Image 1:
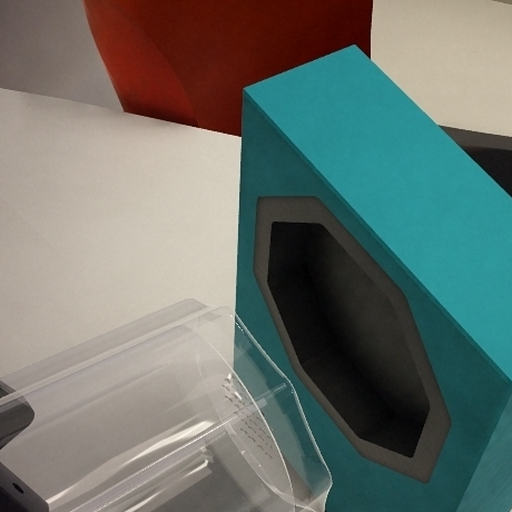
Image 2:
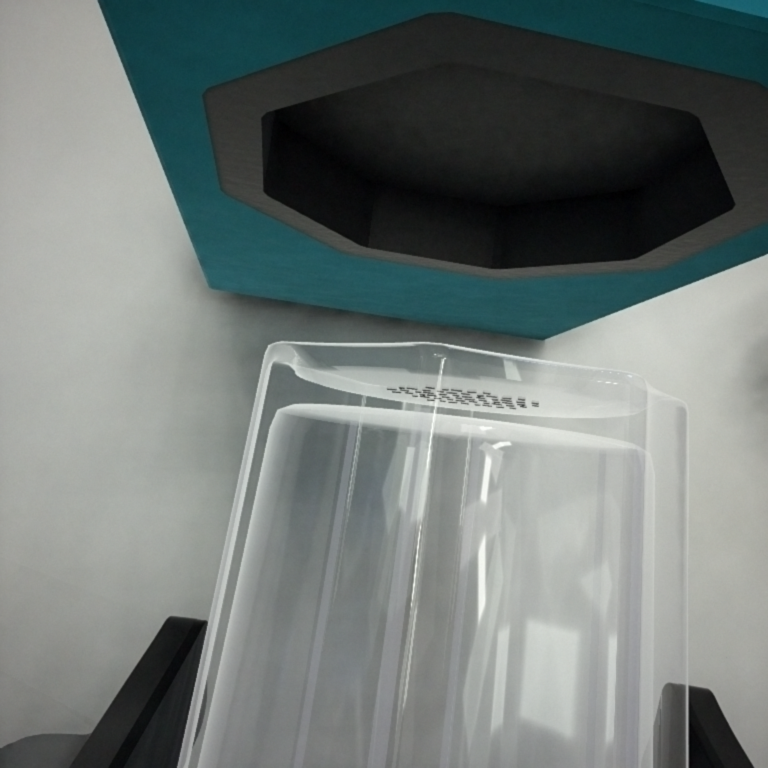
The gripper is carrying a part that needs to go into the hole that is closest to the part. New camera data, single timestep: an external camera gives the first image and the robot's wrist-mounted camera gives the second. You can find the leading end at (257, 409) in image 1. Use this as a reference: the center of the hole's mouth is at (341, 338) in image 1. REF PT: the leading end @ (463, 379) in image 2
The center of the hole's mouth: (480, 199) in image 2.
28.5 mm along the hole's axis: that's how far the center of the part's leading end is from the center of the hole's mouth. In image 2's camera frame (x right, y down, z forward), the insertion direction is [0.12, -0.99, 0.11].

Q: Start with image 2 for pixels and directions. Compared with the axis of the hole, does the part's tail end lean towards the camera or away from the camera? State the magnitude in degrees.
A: 1 degree away

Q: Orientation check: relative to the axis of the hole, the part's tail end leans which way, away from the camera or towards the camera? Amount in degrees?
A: 1 degree away

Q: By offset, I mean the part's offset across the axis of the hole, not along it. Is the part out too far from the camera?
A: Yes

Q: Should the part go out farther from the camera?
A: No

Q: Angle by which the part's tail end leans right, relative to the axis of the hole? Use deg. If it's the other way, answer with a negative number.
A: 0
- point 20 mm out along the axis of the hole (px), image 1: (280, 374)
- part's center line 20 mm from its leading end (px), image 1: (191, 448)
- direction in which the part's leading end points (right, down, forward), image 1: [0.76, -0.42, 0.50]
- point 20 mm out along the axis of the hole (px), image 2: (467, 321)
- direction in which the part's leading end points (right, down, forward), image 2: [0.12, -0.99, 0.10]
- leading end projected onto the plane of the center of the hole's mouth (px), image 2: (481, 216)
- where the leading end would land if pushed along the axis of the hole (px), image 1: (343, 358)

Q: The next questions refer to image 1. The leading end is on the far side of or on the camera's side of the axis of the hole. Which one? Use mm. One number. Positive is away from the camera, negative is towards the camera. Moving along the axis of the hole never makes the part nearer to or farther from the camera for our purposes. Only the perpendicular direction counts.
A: +5.2

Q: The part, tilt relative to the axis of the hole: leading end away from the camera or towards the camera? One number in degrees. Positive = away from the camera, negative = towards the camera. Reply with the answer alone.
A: 0
